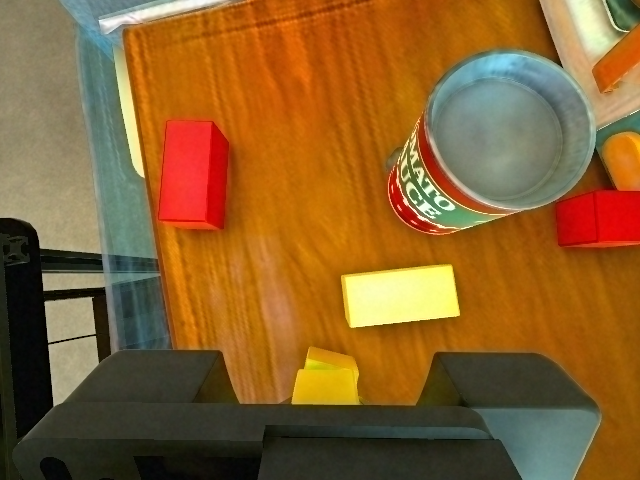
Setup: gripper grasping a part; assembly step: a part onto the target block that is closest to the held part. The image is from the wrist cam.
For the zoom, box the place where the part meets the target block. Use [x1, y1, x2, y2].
[260, 320, 380, 440]
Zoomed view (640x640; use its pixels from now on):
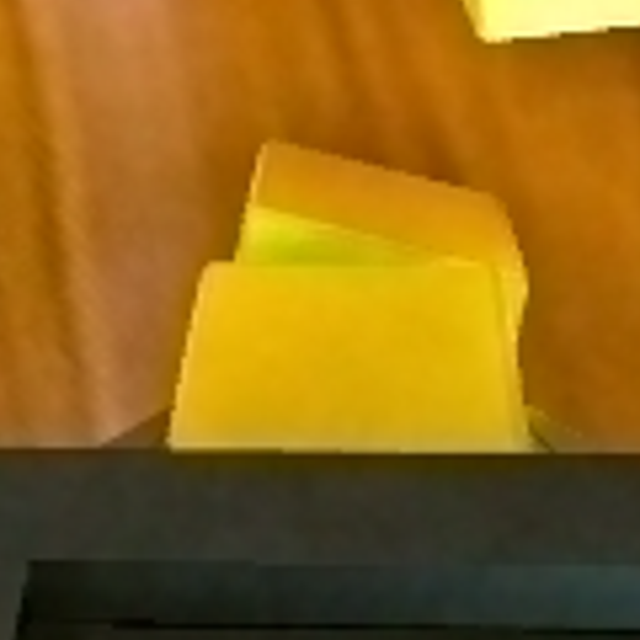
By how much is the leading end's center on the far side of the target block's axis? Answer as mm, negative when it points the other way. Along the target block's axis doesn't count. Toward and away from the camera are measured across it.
-0.2
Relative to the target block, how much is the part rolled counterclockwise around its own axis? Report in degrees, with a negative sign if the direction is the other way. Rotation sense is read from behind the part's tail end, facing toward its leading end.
14
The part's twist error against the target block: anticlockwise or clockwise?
The twist error is anticlockwise.
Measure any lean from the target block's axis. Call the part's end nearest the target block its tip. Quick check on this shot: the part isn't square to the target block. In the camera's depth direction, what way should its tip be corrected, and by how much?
Away from the camera, 13°
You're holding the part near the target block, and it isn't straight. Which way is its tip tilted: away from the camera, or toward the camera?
toward
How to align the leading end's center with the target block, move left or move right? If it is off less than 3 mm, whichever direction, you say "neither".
neither
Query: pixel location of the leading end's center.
[353, 407]
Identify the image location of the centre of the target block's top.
[356, 388]
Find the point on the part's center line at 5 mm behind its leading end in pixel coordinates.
[353, 440]
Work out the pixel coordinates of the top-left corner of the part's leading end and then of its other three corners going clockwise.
[201, 257], [504, 258], [503, 554], [206, 552]
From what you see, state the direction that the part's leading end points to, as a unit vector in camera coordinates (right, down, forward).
[0.02, -0.11, 0.99]
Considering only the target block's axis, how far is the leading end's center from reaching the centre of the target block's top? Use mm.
5.1 mm
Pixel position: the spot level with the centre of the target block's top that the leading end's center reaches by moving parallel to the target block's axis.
[353, 386]
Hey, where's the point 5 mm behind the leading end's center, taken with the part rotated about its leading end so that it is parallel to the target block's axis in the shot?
[353, 428]
